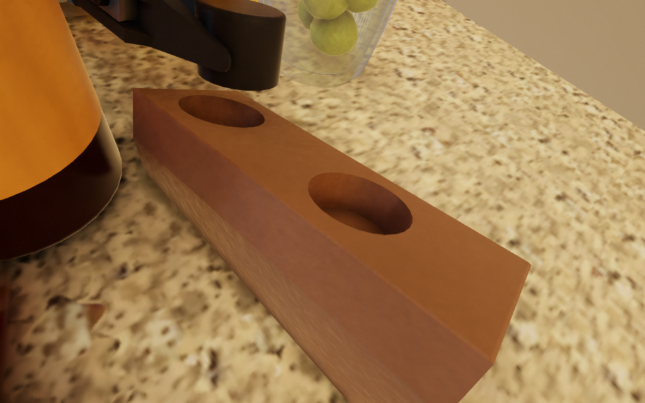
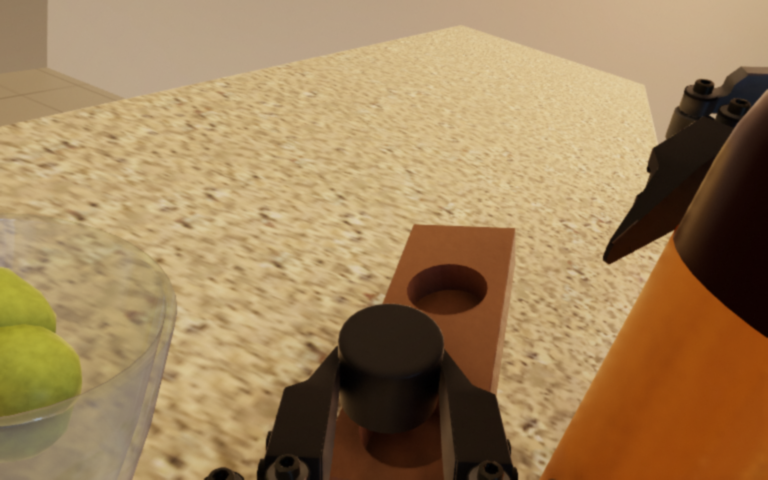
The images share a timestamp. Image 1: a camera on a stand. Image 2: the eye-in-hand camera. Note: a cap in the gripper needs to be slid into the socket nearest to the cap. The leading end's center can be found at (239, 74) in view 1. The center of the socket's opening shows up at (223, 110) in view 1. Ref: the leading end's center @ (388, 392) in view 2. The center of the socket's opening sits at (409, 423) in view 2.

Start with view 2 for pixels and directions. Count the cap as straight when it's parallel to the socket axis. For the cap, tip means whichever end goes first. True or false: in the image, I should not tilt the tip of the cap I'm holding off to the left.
True

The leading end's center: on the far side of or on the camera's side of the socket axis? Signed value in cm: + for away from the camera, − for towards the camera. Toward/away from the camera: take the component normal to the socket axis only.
0.16

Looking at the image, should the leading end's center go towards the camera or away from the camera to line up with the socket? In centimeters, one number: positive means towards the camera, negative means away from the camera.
0.16

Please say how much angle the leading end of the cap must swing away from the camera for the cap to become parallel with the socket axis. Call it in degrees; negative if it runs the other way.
-2

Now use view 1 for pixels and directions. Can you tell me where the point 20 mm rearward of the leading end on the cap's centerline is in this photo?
(241, 18)

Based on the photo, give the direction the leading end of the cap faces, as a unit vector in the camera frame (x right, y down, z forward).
[-0.20, 0.77, 0.61]

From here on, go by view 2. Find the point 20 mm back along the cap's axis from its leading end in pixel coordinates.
(390, 346)

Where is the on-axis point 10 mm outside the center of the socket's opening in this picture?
(406, 402)

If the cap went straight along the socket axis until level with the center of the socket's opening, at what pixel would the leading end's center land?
(393, 422)

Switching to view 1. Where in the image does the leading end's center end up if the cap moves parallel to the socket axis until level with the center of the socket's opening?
(233, 109)
